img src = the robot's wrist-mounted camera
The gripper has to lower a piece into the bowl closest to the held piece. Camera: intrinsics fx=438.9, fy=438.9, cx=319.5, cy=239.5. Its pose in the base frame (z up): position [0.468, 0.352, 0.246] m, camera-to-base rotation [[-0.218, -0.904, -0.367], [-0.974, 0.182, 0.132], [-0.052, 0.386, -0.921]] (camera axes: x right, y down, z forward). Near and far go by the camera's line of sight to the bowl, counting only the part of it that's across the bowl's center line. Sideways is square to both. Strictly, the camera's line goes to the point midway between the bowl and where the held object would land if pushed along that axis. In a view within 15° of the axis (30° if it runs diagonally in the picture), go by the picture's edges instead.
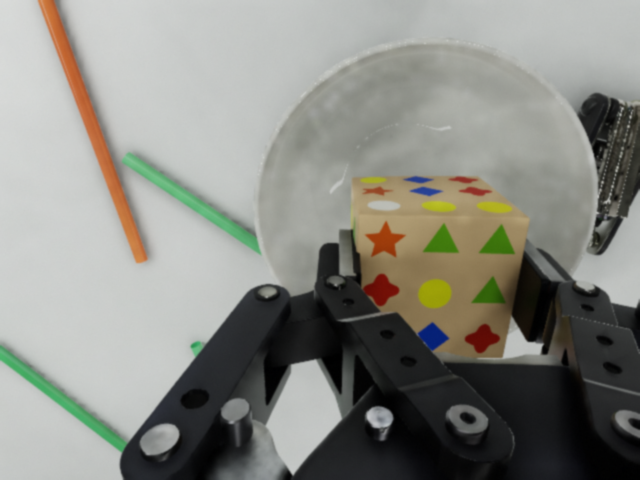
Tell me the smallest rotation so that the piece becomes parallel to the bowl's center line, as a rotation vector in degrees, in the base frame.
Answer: [-1, -1, 0]
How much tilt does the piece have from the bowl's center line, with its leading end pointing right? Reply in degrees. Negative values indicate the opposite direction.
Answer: -1
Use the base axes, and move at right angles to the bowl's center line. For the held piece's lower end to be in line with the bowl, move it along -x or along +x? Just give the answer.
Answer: +x
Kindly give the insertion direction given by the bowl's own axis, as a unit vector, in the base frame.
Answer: [0.00, 0.00, -1.00]
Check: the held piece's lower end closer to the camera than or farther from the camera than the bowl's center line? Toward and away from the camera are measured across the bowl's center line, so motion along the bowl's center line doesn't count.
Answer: Farther
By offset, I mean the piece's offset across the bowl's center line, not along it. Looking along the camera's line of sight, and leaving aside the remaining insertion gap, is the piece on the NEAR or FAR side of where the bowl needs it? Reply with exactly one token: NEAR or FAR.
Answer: FAR
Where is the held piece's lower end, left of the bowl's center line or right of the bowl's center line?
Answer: Left
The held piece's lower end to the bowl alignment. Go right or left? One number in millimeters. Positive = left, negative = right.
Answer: -6.1
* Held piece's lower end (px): [410, 234]
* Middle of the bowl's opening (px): [420, 221]
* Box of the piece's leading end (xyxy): [350, 175, 478, 287]
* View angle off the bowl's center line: 22°
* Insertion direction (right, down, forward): [0.05, -0.39, 0.92]
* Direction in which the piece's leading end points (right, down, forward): [0.05, -0.37, 0.93]
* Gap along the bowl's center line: 4.4 mm
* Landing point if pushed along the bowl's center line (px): [409, 230]
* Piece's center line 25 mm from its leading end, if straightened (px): [419, 257]
